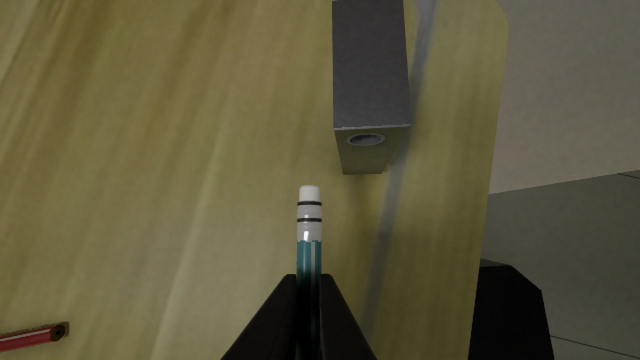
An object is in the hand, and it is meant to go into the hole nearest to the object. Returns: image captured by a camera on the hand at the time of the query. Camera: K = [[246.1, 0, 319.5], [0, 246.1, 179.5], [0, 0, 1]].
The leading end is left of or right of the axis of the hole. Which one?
Left

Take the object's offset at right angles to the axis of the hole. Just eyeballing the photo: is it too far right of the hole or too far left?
It's too far left.

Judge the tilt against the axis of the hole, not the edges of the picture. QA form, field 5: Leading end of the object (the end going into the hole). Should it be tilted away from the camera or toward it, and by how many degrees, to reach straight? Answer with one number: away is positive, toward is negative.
-4°

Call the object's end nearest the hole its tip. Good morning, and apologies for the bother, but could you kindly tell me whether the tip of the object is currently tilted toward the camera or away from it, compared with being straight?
Away

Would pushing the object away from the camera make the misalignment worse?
Yes

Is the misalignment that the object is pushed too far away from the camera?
Yes
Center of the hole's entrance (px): (365, 139)
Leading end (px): (309, 186)
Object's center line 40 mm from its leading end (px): (308, 321)
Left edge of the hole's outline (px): (349, 140)
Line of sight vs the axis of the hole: 72 degrees
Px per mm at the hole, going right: 3.1
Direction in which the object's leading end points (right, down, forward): [0.00, -0.97, 0.23]
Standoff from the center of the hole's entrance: 14.9 mm
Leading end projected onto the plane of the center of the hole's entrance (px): (309, 143)
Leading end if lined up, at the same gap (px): (367, 185)
